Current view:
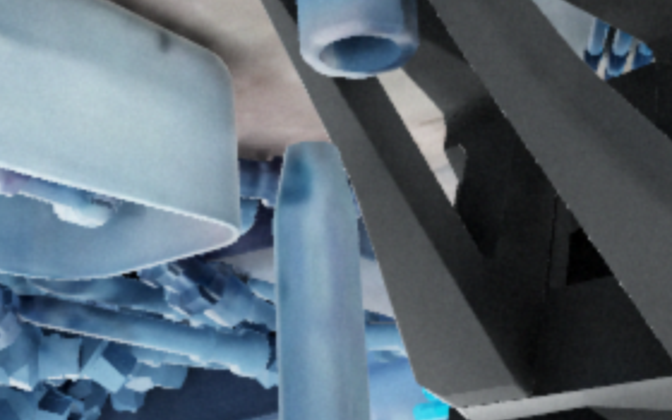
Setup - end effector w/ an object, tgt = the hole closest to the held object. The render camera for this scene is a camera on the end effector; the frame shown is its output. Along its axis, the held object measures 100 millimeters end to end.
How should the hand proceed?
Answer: Move the object 7.1 mm right and 2.5 mm to the near side. Then slide it straight in.
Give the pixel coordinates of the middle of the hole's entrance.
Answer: (360,54)
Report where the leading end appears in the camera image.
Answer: (311,150)
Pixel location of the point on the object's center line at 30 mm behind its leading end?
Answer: (323,390)
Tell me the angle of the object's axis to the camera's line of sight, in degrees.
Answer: 69°
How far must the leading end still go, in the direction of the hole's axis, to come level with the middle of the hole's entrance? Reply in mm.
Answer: 11.7 mm
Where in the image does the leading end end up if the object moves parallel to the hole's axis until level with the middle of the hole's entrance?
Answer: (306,66)
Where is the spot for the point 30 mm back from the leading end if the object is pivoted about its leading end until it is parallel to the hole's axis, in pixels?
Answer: (325,390)
